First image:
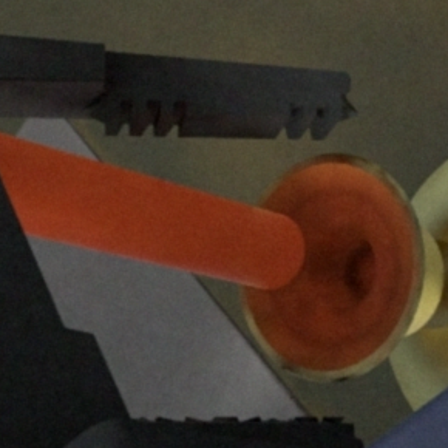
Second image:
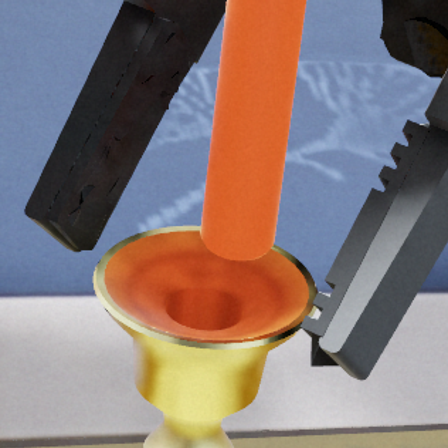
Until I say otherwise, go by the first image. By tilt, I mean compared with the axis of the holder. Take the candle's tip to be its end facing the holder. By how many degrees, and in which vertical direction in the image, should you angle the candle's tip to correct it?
2.7° up
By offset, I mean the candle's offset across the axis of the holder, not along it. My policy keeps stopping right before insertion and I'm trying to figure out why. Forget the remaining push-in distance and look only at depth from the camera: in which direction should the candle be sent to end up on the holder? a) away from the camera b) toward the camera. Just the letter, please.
b
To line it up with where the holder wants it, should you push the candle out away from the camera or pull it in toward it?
Pull in
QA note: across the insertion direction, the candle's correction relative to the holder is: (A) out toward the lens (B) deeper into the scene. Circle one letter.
A
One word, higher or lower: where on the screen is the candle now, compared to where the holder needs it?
higher
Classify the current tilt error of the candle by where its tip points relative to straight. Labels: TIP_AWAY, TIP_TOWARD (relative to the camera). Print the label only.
TIP_AWAY
